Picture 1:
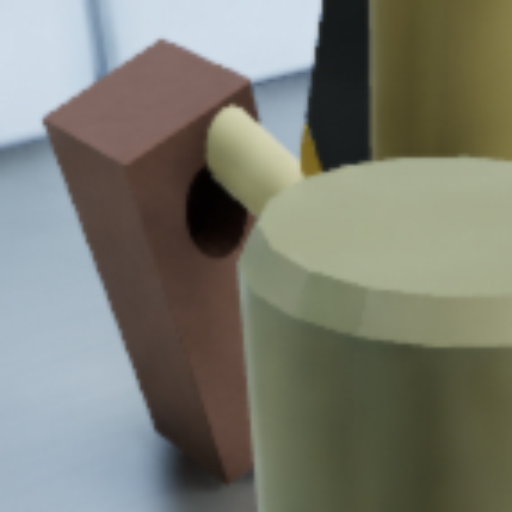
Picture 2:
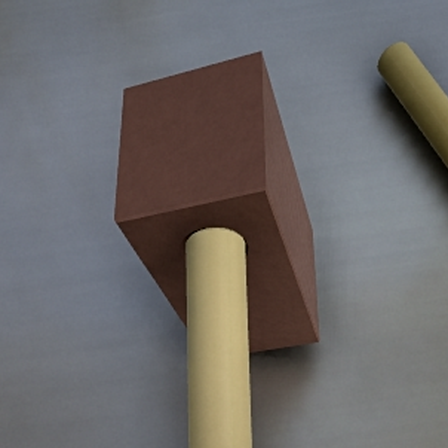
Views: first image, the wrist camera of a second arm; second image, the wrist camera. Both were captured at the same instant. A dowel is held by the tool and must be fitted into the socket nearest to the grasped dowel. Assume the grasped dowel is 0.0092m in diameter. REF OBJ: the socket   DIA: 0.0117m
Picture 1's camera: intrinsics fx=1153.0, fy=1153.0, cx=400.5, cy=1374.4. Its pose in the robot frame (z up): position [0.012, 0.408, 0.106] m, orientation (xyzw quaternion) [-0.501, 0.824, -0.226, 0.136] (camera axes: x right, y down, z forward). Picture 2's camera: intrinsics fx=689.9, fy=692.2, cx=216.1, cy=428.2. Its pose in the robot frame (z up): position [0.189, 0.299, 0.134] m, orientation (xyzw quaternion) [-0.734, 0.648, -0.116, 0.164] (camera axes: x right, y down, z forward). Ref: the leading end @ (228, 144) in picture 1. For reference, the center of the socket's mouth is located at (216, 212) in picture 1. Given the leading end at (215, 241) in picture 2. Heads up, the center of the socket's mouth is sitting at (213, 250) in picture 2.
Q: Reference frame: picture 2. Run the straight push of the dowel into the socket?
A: Not yet. Swing the dowel's tail end 10° closer to the camera, pivoting on its leading end. Shift the dowel 0.88 cm farther from the camera. Then guide it straight in.
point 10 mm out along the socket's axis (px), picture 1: (247, 229)
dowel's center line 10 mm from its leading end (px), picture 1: (263, 176)
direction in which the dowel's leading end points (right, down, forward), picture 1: [-0.58, -0.77, 0.26]
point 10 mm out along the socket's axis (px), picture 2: (213, 300)
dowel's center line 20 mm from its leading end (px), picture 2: (218, 364)
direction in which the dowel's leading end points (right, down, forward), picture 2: [-0.02, -0.97, 0.23]
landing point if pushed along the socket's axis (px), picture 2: (215, 214)
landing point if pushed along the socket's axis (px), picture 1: (212, 136)

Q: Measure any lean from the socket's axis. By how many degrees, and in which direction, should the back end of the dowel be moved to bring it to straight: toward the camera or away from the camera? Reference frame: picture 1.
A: 5°, toward the camera

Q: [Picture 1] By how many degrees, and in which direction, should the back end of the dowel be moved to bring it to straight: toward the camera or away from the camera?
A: 5°, toward the camera
